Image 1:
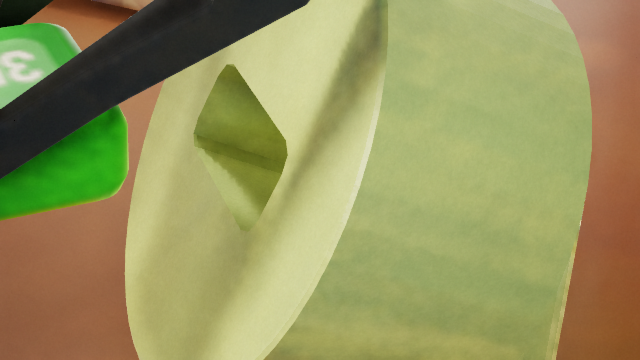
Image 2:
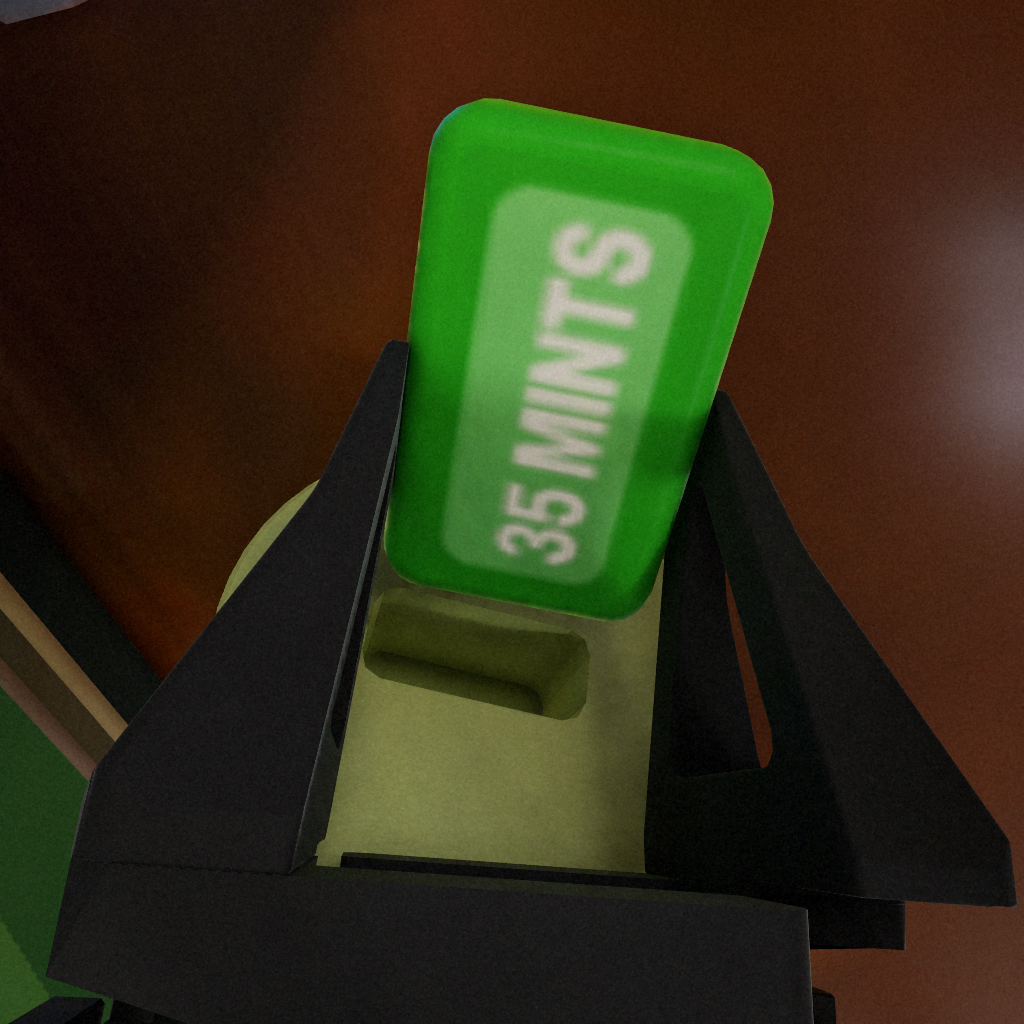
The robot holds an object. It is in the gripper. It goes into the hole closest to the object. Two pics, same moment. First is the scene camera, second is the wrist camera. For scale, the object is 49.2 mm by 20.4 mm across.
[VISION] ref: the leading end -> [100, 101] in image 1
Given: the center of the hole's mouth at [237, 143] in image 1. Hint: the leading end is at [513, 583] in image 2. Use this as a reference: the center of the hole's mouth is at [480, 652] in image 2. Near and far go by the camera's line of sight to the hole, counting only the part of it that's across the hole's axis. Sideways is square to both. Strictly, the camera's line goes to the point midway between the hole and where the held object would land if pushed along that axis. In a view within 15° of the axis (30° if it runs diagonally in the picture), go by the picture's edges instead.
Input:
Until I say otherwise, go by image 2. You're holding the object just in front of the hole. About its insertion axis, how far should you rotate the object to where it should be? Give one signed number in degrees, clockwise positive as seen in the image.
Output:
-3°
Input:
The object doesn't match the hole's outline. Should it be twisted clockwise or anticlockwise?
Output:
anticlockwise
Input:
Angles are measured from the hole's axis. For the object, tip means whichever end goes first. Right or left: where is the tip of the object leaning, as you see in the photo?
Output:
right
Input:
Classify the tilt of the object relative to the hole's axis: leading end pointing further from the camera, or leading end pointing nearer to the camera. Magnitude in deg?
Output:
nearer, 23°
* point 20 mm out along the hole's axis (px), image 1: [156, 117]
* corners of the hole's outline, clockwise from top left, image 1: [227, 55], [293, 151], [247, 242], [189, 136]
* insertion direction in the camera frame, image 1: [0.84, 0.27, 0.47]
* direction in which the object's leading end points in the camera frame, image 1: [0.90, -0.19, 0.39]
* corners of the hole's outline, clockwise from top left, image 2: [379, 582], [592, 635], [584, 725], [356, 672]
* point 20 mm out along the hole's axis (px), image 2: [503, 615]
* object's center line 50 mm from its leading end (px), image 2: [568, 328]
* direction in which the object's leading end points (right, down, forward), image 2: [-0.18, 0.86, 0.49]
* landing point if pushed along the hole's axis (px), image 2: [473, 651]
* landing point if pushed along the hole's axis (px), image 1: [238, 146]
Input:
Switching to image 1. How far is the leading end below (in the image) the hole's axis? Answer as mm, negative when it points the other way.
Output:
0.6
